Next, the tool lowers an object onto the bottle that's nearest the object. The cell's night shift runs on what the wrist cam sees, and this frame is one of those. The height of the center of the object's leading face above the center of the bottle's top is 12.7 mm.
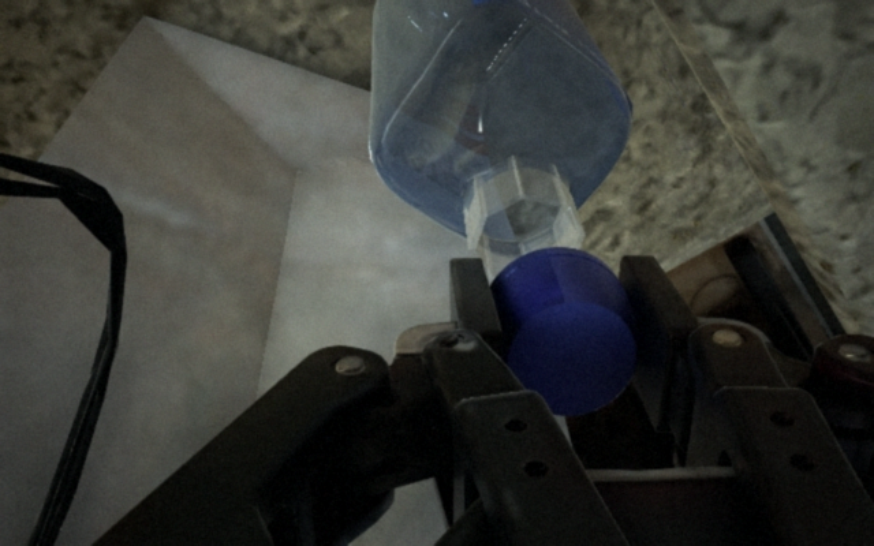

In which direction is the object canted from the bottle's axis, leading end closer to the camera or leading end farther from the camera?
farther
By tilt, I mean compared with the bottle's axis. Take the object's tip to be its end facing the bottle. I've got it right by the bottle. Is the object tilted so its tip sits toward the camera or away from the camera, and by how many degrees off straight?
Tip away from the camera, 14.3°
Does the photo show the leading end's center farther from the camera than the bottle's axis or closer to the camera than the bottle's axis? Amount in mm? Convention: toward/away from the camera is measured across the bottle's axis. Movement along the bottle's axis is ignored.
10.7 mm farther
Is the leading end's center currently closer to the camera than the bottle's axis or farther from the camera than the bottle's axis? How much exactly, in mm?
10.7 mm farther
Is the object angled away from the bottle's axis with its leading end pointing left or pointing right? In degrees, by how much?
3.3 degrees left
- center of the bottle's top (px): [527, 243]
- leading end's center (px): [552, 312]
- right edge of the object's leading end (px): [623, 294]
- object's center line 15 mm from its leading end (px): [565, 345]
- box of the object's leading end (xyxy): [480, 245, 624, 375]
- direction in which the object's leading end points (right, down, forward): [-0.03, -0.38, 0.92]
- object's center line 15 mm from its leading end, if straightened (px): [564, 360]
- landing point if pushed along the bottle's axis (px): [543, 277]
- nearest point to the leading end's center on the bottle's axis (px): [535, 277]
